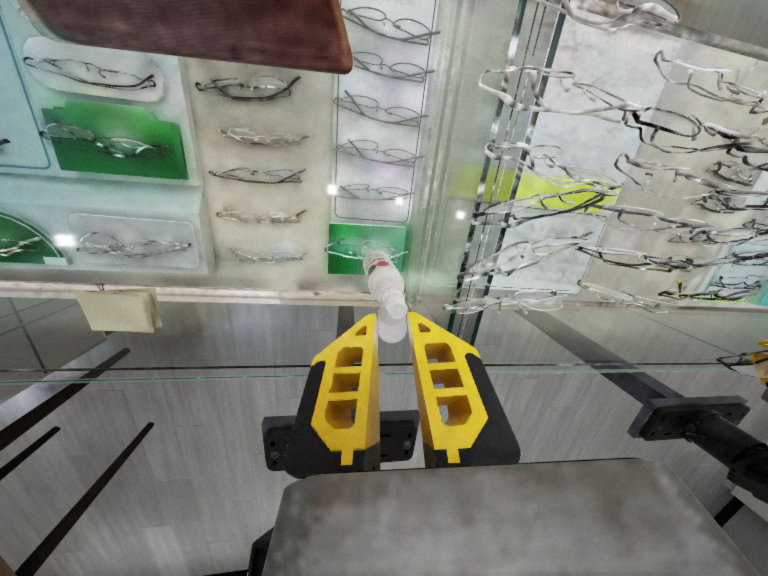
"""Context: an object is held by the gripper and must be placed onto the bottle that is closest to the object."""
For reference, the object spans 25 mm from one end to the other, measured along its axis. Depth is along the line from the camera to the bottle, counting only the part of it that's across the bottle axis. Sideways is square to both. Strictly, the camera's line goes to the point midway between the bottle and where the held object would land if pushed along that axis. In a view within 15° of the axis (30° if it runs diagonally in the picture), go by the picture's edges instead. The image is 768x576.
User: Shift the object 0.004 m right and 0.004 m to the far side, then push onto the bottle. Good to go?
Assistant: No. Tilt the object's rear end 5.9° right and 9.8° to the far side, pivoting on its leading end. Then make that move, and guide it straight on.
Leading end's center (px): (391, 313)
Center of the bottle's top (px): (398, 311)
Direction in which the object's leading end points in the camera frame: [0.02, -0.25, 0.97]
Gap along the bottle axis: 0.006 m
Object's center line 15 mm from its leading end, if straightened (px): (395, 325)
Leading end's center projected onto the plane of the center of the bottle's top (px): (389, 309)
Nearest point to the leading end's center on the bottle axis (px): (400, 315)
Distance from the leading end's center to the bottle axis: 0.006 m
